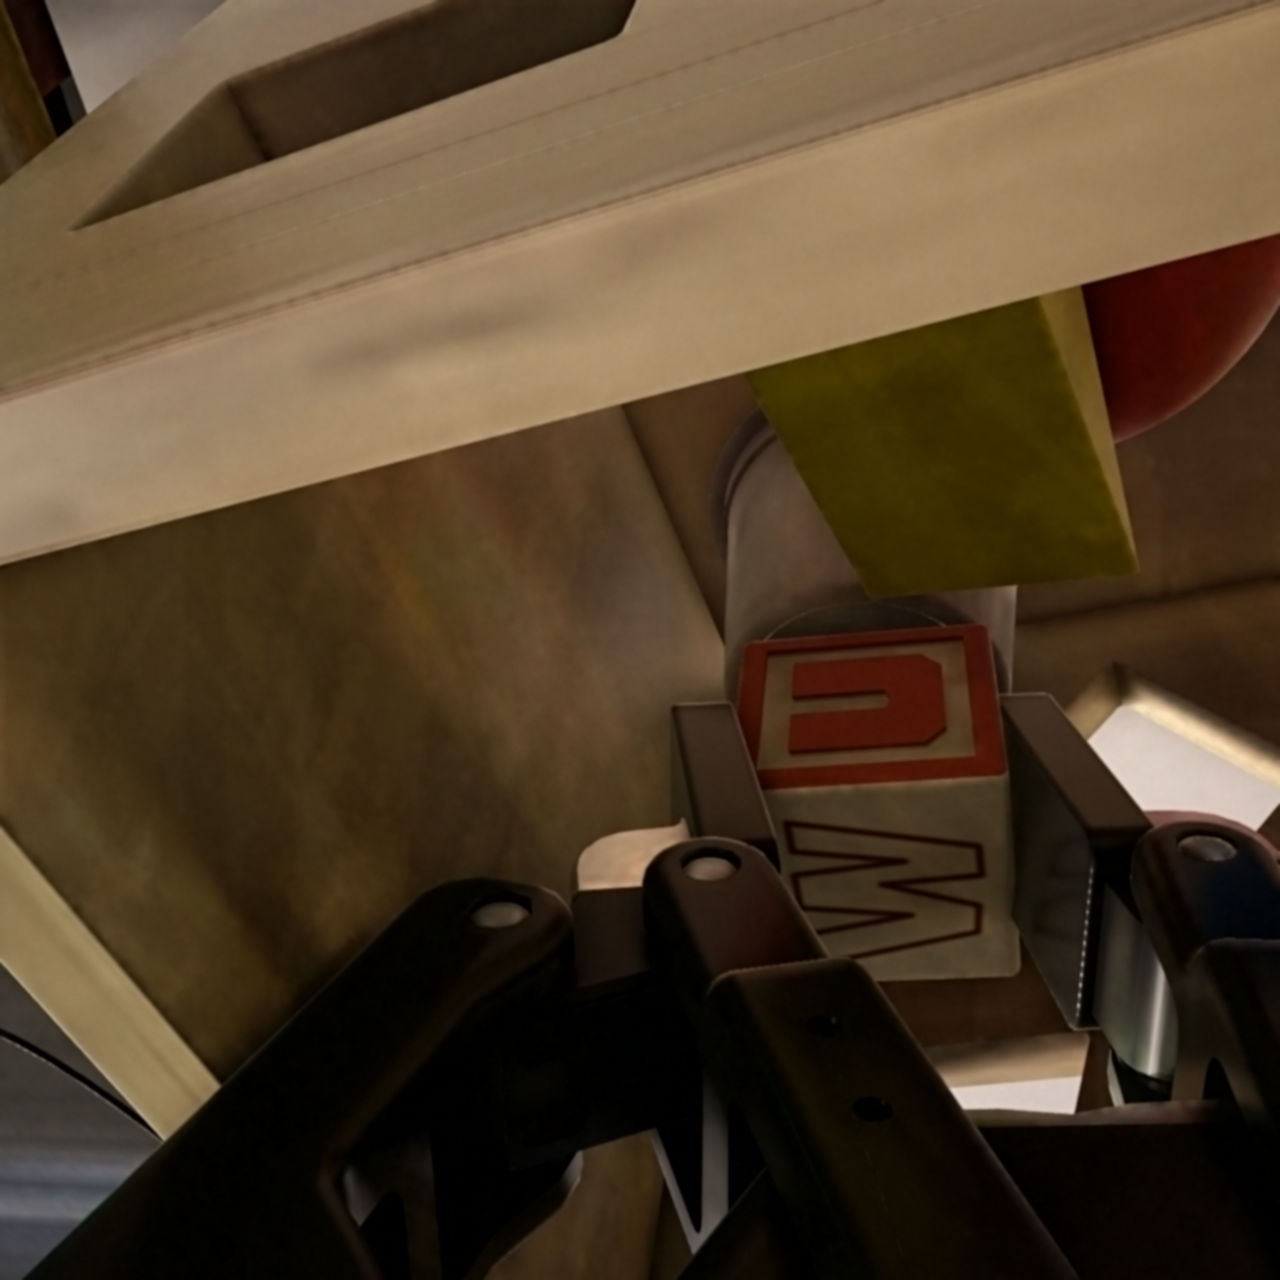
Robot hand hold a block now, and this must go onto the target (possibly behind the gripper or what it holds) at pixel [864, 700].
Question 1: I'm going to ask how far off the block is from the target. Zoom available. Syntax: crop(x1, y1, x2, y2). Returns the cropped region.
crop(560, 380, 1130, 950)
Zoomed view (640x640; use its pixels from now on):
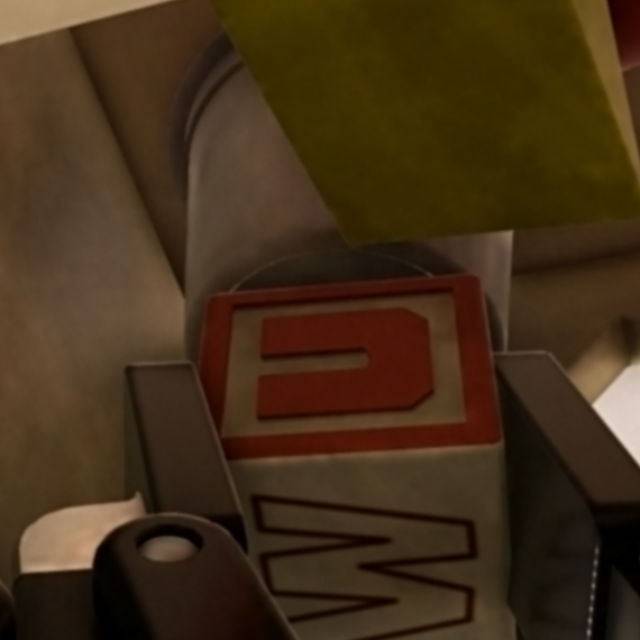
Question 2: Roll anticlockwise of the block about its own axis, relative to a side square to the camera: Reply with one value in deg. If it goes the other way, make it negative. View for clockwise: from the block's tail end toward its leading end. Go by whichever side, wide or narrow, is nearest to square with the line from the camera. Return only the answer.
4
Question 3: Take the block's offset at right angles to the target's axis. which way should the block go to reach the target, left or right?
left
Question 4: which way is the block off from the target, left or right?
right
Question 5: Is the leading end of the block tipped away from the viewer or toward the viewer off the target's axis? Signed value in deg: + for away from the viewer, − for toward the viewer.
6
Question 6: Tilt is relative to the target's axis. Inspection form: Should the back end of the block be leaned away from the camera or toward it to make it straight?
The back end should be leaned 6° away from the camera.
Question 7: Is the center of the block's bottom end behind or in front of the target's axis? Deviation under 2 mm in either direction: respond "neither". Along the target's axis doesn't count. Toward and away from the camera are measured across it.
neither
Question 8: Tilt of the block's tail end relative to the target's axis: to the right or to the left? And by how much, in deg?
Right, 2 deg
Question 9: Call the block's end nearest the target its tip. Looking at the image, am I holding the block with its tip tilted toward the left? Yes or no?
Yes
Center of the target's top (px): (341, 359)
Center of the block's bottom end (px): (353, 390)
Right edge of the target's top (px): (506, 367)
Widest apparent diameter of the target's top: 324 px
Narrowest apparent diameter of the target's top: 242 px
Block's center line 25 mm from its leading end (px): (356, 536)
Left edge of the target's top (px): (181, 352)
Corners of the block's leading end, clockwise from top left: (204, 290), (481, 267), (495, 486), (240, 501)
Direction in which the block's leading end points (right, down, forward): [0.12, -0.54, 0.83]
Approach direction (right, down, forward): [0.14, -0.62, 0.77]
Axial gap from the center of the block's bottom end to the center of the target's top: 5.7 mm
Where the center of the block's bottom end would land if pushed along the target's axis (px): (355, 358)
